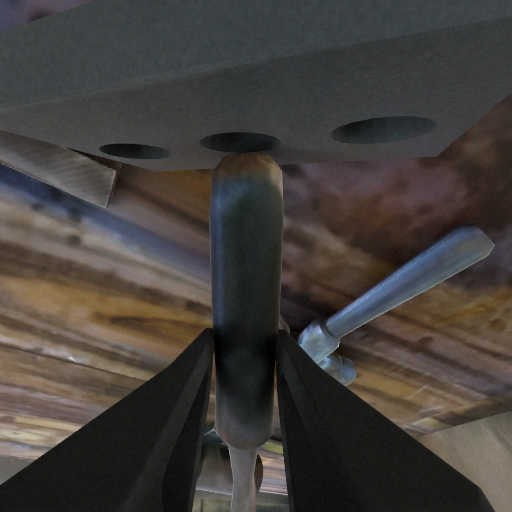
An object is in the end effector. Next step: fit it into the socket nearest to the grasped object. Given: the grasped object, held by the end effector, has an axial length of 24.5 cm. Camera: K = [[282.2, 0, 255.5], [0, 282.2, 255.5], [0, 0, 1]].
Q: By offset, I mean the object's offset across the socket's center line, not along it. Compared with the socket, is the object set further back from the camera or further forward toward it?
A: Further back
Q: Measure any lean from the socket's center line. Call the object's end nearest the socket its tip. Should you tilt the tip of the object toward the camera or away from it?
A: toward
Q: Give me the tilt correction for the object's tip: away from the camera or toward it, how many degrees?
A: Toward the camera, 2°
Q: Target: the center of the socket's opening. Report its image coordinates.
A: (240, 143)
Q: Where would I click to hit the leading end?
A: (246, 159)
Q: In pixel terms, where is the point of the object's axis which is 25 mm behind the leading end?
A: (246, 225)
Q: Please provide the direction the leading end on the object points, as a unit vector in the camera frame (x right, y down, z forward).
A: [0.01, -1.00, -0.08]
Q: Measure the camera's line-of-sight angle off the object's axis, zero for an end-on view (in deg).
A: 76
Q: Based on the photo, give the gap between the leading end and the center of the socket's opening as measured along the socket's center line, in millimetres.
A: 2.9
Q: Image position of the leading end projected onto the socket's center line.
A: (239, 152)
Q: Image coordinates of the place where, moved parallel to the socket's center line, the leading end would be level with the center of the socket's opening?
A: (246, 151)
